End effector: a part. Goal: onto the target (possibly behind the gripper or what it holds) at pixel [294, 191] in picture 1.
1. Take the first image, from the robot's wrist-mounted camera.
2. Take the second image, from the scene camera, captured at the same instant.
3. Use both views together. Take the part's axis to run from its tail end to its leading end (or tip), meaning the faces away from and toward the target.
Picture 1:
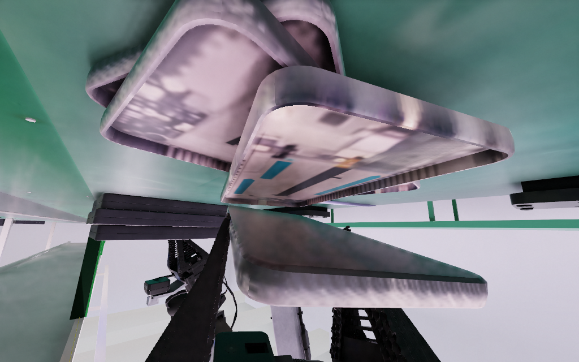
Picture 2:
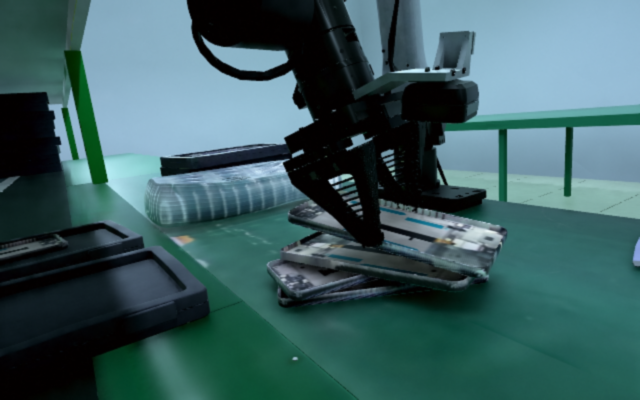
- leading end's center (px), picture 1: [293, 222]
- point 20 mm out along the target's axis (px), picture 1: [294, 226]
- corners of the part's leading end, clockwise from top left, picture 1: [227, 204], [301, 215], [503, 281], [246, 264]
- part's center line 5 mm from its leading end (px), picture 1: [292, 230]
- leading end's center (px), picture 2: [390, 228]
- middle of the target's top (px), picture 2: [377, 248]
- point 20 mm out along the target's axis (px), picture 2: [375, 226]
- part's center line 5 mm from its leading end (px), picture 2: [391, 223]
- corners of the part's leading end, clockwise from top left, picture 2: [283, 221], [331, 195], [508, 236], [484, 282]
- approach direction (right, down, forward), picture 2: [0.10, 0.97, 0.20]
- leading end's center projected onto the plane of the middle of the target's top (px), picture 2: [392, 249]
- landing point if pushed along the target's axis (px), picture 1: [293, 194]
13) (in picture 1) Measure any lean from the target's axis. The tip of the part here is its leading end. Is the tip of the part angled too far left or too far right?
Too far right
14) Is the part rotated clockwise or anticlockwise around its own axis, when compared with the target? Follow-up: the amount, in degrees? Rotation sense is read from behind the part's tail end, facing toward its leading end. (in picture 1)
anticlockwise, 2°
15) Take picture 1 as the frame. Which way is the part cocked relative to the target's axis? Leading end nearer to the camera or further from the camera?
nearer
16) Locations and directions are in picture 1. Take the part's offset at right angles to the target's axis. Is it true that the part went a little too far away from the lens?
Yes
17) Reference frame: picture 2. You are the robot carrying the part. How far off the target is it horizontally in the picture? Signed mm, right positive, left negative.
+12.2 mm
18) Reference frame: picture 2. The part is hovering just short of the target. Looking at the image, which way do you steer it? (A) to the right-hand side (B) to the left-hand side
B
